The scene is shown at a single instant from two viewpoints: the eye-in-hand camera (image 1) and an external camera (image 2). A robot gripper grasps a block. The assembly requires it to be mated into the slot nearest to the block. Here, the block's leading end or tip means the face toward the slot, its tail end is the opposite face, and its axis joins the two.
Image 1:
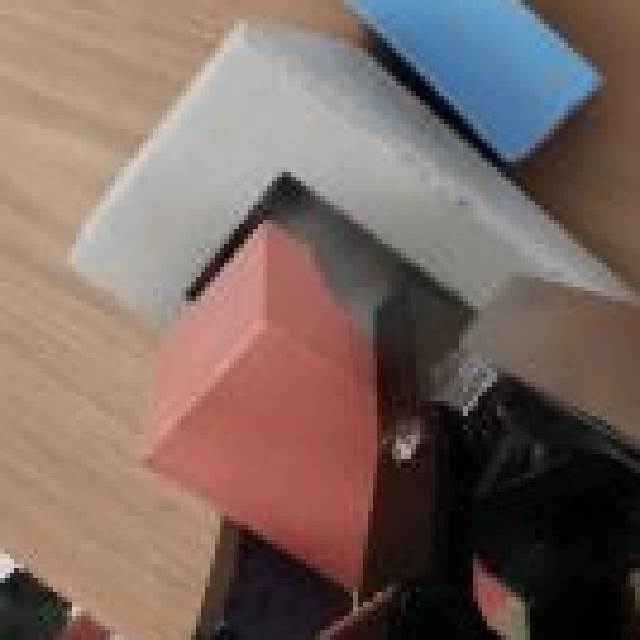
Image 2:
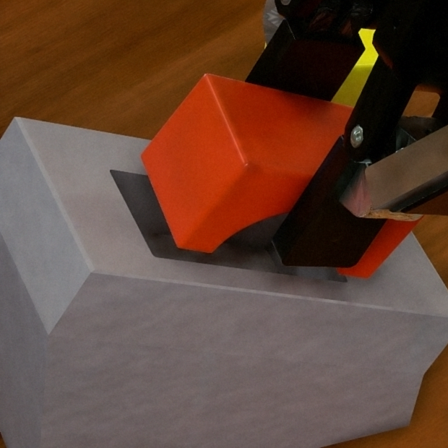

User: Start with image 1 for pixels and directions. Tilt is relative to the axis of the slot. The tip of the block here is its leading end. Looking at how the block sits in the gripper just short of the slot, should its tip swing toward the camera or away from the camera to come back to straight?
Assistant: Its tip should swing 4° away from the camera.

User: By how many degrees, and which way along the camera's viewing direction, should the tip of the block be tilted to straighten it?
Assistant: 4° away from the camera

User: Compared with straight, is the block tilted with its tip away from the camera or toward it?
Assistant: It's tilted with its tip toward the camera.

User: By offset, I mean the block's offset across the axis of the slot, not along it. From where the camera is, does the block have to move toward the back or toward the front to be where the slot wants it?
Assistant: front

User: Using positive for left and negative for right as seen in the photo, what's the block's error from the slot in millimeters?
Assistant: +4.7 mm

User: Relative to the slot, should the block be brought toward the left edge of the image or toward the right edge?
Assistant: It should be brought toward the right edge.

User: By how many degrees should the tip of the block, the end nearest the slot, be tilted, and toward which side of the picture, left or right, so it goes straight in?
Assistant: 4° to the left

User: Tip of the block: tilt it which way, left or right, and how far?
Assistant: 4° to the left

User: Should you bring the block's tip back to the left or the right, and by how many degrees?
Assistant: The left, 4°
